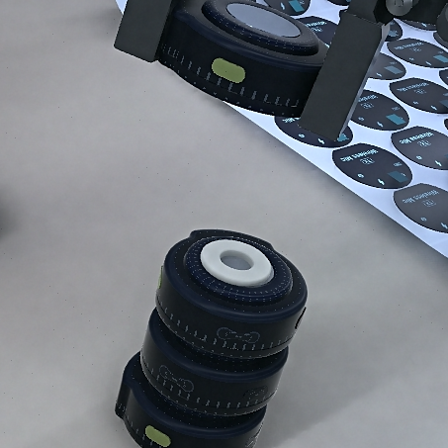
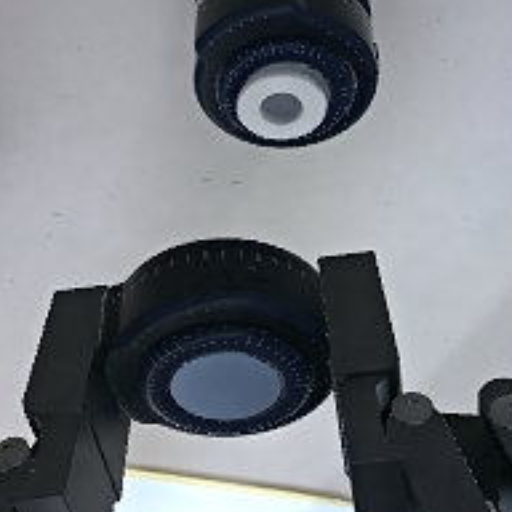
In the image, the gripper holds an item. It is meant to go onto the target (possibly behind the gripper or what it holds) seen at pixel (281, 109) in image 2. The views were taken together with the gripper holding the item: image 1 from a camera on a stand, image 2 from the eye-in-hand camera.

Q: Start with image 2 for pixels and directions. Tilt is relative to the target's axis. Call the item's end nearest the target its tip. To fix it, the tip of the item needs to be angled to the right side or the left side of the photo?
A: It needs to be angled to the right side.

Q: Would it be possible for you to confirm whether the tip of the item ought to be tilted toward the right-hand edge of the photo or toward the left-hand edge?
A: It ought to be tilted toward the right-hand edge.

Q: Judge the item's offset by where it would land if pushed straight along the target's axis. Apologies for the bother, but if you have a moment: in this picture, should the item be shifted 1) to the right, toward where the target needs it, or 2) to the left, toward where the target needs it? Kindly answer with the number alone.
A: 1

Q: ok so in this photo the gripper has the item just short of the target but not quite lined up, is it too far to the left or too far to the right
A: too far to the left

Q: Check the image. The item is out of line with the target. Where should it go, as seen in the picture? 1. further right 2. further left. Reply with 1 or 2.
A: 1

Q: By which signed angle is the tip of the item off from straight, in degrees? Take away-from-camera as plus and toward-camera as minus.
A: +8°

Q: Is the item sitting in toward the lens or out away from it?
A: out
